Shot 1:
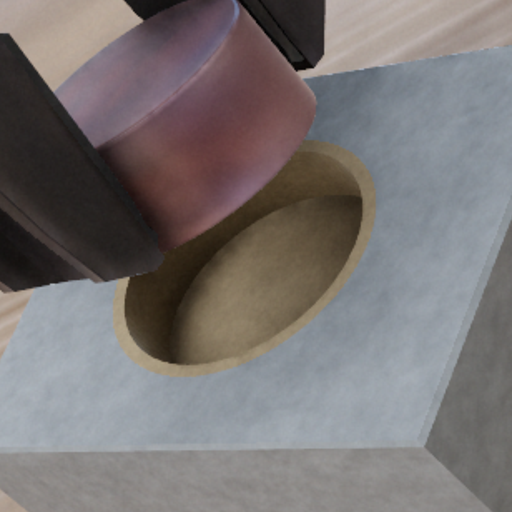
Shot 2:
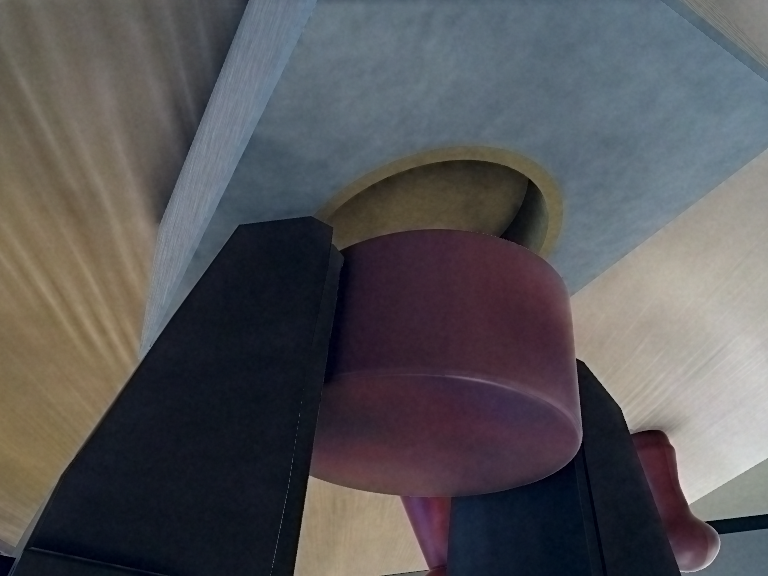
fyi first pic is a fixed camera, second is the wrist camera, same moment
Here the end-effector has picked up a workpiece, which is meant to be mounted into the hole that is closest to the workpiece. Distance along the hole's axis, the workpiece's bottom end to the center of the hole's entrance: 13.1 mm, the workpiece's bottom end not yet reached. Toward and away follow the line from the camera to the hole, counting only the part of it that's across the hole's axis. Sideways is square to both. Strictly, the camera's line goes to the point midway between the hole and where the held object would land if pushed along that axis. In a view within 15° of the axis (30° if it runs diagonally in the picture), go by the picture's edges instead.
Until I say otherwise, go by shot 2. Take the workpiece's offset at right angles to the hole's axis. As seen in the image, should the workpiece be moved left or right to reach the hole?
Right
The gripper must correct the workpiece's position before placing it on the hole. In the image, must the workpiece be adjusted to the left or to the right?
To the right
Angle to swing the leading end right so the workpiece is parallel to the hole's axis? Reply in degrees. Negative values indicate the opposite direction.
-14
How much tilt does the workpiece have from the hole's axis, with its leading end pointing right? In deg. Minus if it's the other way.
14
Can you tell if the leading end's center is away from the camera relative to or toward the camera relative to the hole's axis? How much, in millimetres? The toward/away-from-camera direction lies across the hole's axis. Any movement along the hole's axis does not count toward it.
toward, 4.3 mm
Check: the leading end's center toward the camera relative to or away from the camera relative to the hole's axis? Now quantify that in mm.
toward, 4.3 mm
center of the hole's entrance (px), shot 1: (239, 255)
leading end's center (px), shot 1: (203, 175)
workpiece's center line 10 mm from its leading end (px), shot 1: (158, 120)
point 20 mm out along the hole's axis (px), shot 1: (149, 169)
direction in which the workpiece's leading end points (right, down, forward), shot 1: [0.61, 0.71, 0.34]
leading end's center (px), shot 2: (421, 323)
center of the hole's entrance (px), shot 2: (420, 264)
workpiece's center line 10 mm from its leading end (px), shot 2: (414, 391)
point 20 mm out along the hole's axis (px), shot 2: (444, 380)
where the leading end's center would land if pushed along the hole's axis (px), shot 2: (406, 249)
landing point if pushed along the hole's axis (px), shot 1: (261, 231)
